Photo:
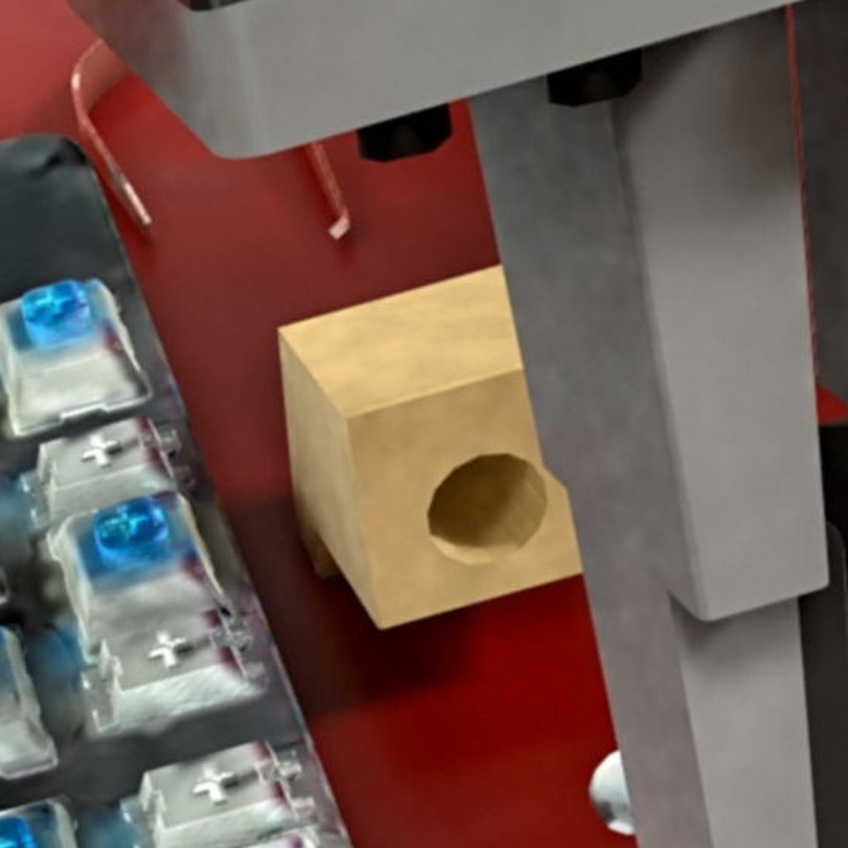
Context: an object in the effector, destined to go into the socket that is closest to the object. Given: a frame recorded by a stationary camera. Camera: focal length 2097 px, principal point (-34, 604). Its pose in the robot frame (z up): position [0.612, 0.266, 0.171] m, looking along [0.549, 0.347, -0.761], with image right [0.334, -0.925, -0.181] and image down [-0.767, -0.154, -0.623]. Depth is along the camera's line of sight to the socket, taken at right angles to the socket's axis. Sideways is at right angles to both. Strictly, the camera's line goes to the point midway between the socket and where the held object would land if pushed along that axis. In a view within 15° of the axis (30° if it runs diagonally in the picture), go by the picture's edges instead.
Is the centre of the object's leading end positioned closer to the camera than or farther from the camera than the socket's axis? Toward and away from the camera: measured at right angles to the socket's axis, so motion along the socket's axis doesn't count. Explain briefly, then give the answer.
Leading end at (631, 781), socket at (487, 509)
Gap along the axis ≈ 31.7 mm
Pushed straight in, it lands at (491, 595)
Its miss has a component of 71.5 px farther from the camera
Scale that way ≈ 9.24 px/mm
Offset = 71.5 / 9.24 = 7.7 mm
Answer: farther
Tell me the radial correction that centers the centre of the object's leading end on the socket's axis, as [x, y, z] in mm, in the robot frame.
[3.1, 1.0, 8.3]
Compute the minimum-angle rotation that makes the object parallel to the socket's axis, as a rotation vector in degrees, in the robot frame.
[1, -2, 0]
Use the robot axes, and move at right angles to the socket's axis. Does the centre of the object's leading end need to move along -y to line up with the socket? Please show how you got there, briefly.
Move right ≈ 4.4 mm, along [0.60, -0.69, 0.39]
Move farther from the camera ≈ -7.7 mm, along [-0.05, -0.53, -0.85]
y: 4.4 × -0.69 + -7.7 × -0.53 = 1.0 mm
Answer: no
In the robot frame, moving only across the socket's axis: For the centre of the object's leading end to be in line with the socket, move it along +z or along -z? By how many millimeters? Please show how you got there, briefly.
Move right ≈ 4.4 mm, along [0.60, -0.69, 0.39]
Move farther from the camera ≈ -7.7 mm, along [-0.05, -0.53, -0.85]
z: 4.4 × 0.39 + -7.7 × -0.85 = 8.3 mm
Answer: +z, 8.3 mm
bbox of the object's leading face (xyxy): [587, 742, 674, 819]
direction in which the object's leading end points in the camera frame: [-0.11, -0.43, 0.90]
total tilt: 3°
